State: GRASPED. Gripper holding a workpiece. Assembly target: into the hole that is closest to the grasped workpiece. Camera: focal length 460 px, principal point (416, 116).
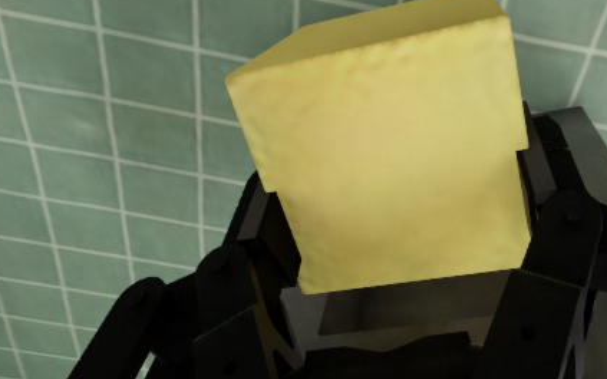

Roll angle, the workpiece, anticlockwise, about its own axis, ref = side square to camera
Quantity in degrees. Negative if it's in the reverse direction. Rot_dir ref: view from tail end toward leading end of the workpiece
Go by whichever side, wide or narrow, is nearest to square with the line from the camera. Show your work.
Across its leading end, its midline runs from (329, 229) to (527, 200)
Square to the camera, that would run from (326, 239) to (522, 191)
So it's rolled about 10° clockwise
Answer: -10
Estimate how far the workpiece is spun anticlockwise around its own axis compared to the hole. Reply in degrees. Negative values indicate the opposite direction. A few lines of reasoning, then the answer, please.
Across its leading end, its midline runs from (329, 229) to (527, 200)
Matched to the hole, that would run from (329, 229) to (527, 200)
So it's rolled about 0°
Answer: 0
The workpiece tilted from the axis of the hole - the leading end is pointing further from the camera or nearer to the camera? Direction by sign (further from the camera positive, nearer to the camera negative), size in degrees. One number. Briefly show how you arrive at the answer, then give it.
If it were straight, the workpiece would be seen about 52° from end-on
It's seen about 58° from end-on
Its tail end leans 58 - 52 = 6° further from the camera, so its leading end points nearer to the camera
Answer: -6
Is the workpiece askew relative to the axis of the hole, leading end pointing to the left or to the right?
left
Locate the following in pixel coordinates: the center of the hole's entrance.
(432, 242)
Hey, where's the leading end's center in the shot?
(425, 215)
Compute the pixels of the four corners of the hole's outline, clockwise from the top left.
(352, 199), (517, 173), (554, 308), (316, 336)
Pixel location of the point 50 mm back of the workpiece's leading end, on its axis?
(393, 83)
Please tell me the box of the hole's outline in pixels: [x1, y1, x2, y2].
[316, 173, 554, 336]
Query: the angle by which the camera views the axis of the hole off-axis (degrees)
49 degrees
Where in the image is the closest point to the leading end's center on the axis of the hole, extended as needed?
(424, 214)
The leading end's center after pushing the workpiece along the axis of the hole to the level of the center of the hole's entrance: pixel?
(433, 243)
